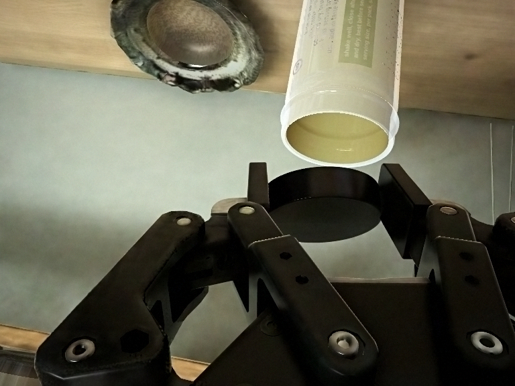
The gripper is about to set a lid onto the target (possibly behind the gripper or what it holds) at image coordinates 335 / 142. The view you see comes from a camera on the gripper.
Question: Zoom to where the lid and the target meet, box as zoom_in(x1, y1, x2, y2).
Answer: zoom_in(240, 30, 500, 290)
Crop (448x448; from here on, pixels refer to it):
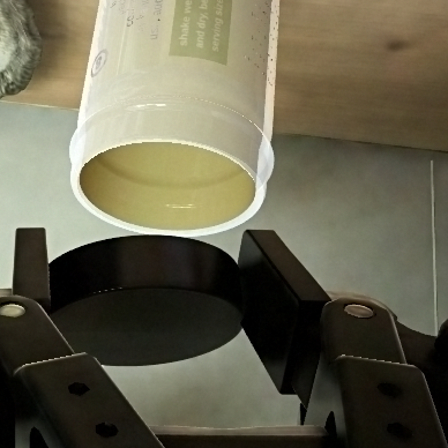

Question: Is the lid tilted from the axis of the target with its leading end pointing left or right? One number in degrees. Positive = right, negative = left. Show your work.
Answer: Leading end at [135, 285]
10 mm back along its center line: [138, 321]
If it were straight, that would be at [130, 322]
The difference has a component of 7.7 px right
At about 4.11 px/mm, that's 7.7 / 4.11 = 1.9 mm
Its back end leans asin(1.9 / 10) = 11° that way, so its leading end points left
Final answer: -11

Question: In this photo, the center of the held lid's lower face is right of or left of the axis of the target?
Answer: Left

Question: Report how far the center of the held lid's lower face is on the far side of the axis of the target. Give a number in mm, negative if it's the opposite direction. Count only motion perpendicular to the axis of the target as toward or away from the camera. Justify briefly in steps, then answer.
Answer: Leading end at [135, 285], target at [164, 193]
Gap along the axis ≈ 16.9 mm
Pushed straight on, it lands at [143, 226]
Its miss has a component of 34.7 px away from the camera
Scale that way ≈ 1.96 px/mm
Offset = 34.7 / 1.96 = 17.7 mm
Final answer: 17.7

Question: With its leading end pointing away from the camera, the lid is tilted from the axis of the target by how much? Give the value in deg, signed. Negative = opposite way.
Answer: 4

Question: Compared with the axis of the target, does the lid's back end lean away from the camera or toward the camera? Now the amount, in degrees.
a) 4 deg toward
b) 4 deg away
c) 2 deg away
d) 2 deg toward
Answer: a
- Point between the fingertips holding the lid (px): [138, 260]
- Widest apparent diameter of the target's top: 197 px
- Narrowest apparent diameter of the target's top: 100 px
